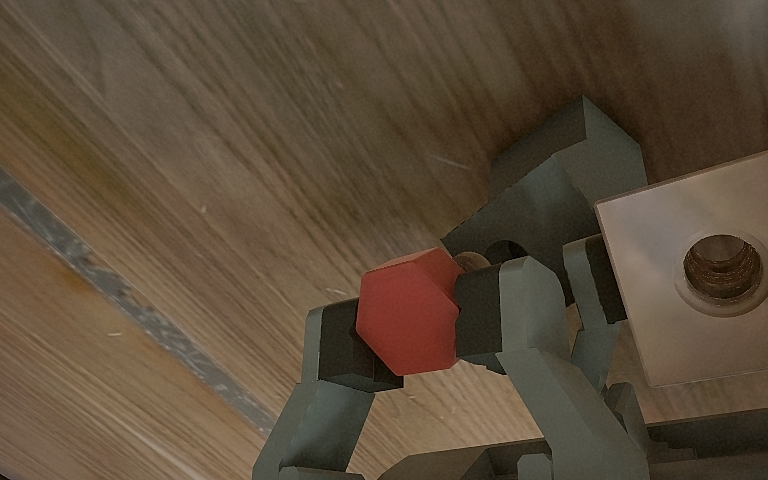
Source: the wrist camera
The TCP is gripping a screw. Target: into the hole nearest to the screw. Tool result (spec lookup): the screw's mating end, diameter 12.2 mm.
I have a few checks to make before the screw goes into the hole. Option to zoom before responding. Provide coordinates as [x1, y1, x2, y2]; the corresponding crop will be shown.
[350, 170, 560, 380]
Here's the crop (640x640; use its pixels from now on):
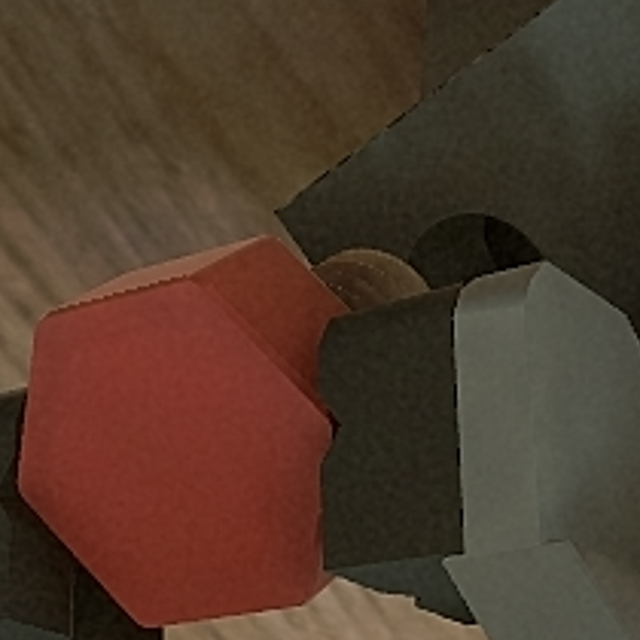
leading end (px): (374, 320)
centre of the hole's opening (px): (477, 288)
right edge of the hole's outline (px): (553, 300)
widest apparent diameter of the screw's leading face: 155 px
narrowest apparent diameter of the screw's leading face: 134 px
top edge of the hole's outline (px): (481, 214)
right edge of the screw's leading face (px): (447, 333)
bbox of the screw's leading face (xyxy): [304, 245, 447, 394]
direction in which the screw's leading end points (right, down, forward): [0.52, -0.23, 0.82]
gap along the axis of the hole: 14.8 mm
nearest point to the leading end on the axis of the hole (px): (413, 338)
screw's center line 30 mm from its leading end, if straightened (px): (202, 446)
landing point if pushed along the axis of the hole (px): (440, 272)

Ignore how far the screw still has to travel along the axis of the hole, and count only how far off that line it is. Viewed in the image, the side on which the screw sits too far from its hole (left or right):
Left

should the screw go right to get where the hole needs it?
yes

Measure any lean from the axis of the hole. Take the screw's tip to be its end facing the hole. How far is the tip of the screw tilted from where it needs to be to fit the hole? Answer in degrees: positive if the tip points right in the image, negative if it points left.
+2°

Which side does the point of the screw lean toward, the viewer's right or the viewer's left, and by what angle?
The viewer's right, 2°

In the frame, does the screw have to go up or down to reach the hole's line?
It has to go down in the frame.

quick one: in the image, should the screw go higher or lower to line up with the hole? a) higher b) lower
b
